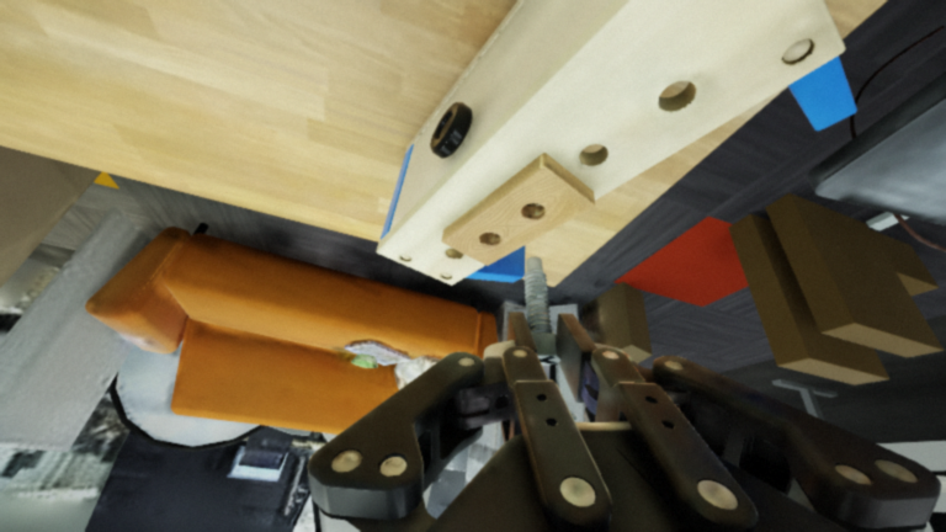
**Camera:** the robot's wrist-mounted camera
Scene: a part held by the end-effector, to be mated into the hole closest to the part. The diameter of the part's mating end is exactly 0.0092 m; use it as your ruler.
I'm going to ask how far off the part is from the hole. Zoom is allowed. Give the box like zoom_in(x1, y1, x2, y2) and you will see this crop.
zoom_in(440, 180, 600, 340)
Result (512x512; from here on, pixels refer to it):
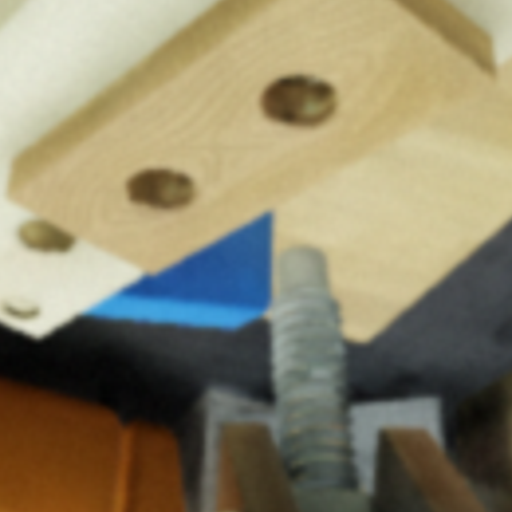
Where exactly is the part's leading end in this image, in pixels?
(300, 257)
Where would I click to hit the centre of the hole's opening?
(299, 103)
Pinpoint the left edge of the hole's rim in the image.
(260, 103)
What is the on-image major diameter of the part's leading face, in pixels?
53
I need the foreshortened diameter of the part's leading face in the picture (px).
26
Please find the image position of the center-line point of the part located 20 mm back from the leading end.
(309, 369)
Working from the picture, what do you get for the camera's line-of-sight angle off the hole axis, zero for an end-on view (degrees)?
49
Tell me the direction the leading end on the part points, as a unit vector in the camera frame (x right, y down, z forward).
[0.02, -0.87, 0.50]
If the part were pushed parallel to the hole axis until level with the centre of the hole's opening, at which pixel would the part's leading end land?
(302, 121)
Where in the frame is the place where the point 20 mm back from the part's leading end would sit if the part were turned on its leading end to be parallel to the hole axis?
(299, 366)
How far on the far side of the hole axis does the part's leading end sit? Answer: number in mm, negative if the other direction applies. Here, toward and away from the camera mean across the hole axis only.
4.9
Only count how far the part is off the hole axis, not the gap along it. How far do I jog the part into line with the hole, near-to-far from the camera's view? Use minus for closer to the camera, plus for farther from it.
-4.9 mm
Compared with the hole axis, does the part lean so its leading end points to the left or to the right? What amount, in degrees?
5° left
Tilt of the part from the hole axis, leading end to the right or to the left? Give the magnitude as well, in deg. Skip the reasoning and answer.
5° left
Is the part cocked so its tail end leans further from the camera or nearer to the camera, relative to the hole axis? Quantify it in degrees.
2° further
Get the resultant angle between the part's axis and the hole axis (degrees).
5
